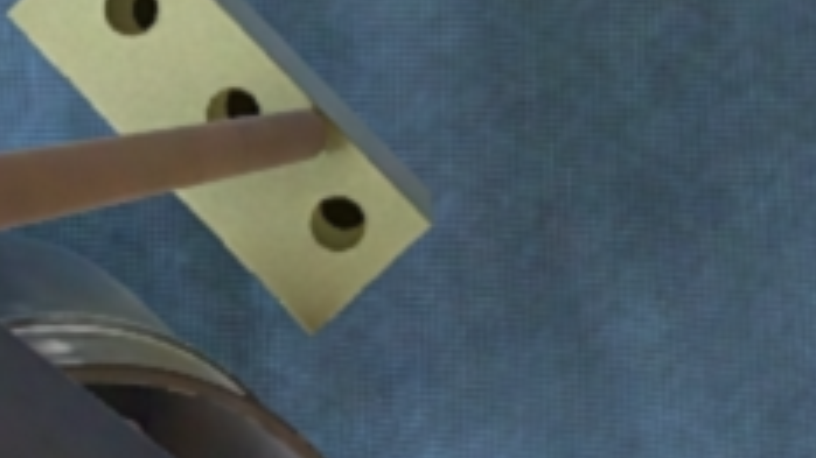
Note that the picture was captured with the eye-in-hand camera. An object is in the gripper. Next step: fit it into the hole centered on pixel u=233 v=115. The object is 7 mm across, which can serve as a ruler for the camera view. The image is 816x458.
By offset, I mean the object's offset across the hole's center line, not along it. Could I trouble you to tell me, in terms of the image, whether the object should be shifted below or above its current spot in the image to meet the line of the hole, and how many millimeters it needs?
Above, 2.4 mm

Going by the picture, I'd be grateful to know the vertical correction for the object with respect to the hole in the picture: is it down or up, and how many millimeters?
Up, 2.4 mm

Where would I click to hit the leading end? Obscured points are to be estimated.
(304, 134)

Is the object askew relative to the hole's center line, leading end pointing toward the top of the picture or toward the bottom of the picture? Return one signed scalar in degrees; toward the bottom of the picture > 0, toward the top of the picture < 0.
0

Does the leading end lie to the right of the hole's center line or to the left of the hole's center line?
Right

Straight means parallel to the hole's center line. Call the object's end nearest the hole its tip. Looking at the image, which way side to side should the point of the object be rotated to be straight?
Left

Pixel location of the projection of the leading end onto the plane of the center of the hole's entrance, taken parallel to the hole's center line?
(305, 133)

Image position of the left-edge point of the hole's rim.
(205, 115)

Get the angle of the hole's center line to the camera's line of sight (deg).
8

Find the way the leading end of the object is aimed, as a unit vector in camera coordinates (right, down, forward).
[0.44, -0.04, 0.89]

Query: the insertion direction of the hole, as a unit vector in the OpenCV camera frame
[0.18, -0.05, 0.98]

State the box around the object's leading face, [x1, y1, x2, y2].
[279, 108, 329, 160]
